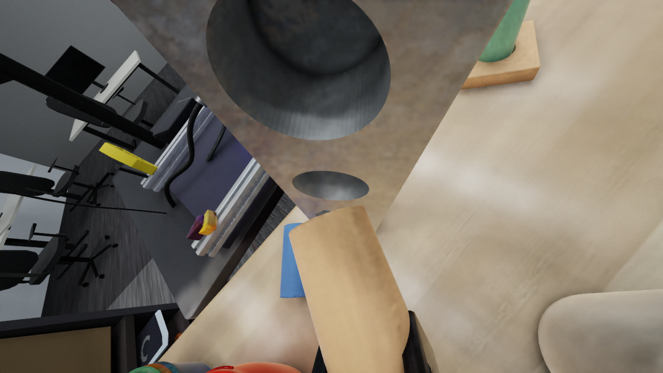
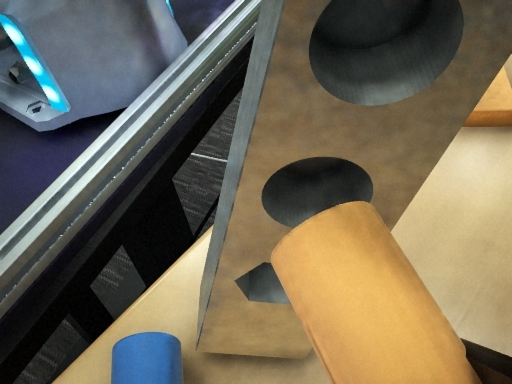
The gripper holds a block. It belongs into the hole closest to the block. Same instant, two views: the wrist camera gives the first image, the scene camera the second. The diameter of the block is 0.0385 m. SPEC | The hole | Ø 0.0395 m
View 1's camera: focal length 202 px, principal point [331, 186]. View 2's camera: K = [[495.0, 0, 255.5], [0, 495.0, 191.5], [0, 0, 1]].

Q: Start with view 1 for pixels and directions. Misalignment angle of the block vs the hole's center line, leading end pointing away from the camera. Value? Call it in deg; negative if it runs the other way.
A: -0.8

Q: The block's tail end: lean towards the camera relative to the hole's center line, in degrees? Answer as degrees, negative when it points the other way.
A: -0.8

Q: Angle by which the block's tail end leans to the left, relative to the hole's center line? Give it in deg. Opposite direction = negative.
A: -25.4
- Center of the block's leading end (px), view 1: [327, 221]
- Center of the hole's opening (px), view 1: [330, 188]
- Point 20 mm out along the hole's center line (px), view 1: [326, 227]
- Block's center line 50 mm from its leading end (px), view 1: [368, 339]
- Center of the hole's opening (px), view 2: [316, 196]
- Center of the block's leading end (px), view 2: [322, 235]
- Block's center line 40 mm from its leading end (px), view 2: [387, 349]
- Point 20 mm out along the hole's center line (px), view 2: [322, 243]
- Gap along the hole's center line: 17.0 mm
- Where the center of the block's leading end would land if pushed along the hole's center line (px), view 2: [317, 196]
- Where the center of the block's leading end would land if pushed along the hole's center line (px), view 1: [330, 188]

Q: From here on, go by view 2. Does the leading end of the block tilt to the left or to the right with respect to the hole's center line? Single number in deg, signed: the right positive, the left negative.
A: -21.7

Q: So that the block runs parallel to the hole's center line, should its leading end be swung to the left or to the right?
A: Right
